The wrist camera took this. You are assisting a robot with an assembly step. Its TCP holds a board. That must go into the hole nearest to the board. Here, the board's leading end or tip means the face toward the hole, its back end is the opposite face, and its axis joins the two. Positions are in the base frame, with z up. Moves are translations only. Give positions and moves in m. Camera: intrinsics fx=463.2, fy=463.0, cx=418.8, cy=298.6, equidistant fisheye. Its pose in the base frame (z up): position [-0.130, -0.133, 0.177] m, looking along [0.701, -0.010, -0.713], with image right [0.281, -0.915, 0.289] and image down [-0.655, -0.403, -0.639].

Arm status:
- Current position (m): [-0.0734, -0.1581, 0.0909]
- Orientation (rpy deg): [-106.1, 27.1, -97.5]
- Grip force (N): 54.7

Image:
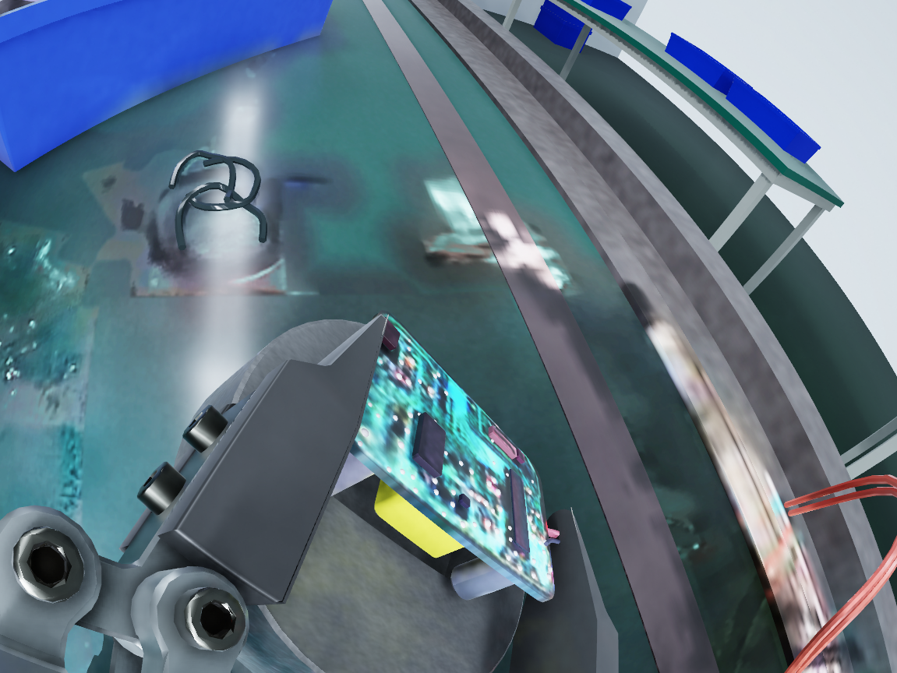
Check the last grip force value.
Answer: 54.7 N
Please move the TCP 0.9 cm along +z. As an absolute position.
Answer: [-0.0734, -0.1581, 0.0999]
